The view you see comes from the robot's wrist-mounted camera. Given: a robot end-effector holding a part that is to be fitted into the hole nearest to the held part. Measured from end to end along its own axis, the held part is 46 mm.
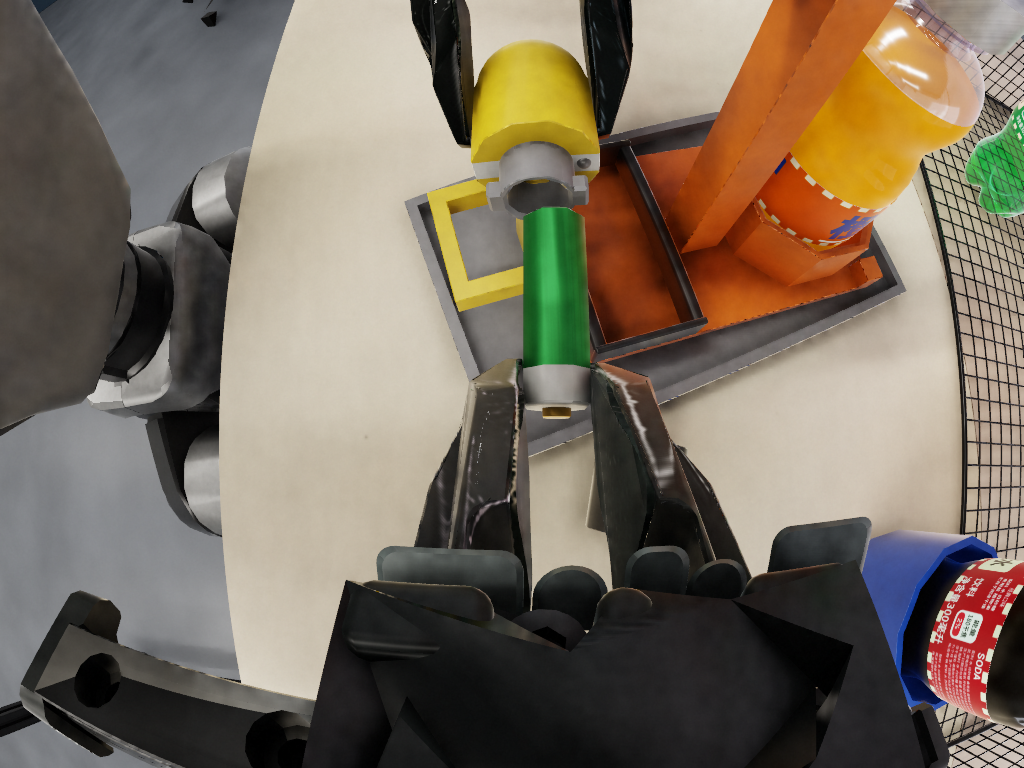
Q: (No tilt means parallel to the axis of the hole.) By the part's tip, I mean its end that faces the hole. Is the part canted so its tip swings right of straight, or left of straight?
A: Right
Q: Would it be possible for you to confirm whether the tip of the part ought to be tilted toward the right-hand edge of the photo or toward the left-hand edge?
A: It ought to be tilted toward the left-hand edge.
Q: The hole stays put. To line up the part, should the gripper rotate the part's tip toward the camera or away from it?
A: Rotate the tip 6.1° away from the camera.
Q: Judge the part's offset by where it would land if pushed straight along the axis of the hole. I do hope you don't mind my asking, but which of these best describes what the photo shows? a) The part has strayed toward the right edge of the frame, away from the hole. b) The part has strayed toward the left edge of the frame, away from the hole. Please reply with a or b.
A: a
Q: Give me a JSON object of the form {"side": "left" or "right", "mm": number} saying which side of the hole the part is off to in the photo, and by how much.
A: {"side": "right", "mm": 3}
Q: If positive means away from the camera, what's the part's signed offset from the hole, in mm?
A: -7 mm
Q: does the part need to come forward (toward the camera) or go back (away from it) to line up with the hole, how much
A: back, 7 mm
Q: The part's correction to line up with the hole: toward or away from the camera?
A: Away
